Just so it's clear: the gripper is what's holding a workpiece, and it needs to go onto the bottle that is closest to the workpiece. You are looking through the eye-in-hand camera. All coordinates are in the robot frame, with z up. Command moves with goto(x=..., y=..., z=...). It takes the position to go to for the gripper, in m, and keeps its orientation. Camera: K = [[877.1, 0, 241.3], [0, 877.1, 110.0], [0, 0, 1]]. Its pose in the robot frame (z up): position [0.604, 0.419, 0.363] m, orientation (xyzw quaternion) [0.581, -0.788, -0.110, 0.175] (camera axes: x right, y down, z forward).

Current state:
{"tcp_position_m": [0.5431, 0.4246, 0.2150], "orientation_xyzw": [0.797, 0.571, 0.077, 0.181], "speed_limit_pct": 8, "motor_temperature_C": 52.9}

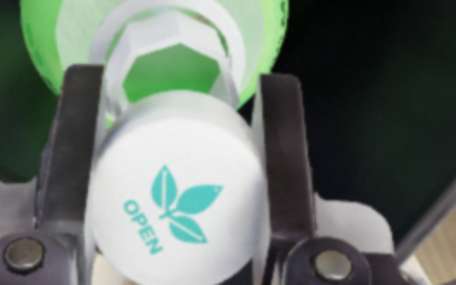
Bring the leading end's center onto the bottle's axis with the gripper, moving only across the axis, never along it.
goto(x=0.5533, y=0.4216, z=0.2150)
